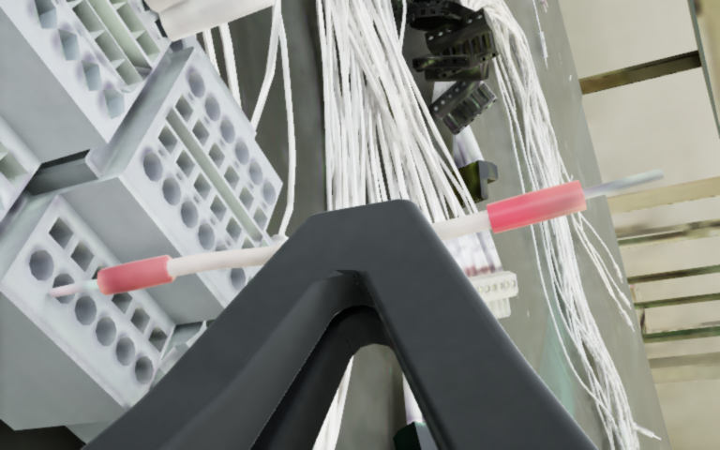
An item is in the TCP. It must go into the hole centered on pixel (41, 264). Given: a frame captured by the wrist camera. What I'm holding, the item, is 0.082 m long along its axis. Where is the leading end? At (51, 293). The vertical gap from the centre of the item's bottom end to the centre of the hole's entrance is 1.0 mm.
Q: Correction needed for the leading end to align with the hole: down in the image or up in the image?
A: up

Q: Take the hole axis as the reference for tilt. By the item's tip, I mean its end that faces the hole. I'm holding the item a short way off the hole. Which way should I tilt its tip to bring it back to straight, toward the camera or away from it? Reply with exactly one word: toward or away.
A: away

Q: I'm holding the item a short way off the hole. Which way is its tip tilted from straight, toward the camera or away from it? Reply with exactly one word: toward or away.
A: toward
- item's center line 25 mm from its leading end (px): (216, 260)
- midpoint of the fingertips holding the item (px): (366, 223)
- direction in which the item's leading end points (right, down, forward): [-0.96, 0.19, 0.21]
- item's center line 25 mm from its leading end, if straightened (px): (198, 264)
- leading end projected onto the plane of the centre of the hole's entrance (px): (46, 294)
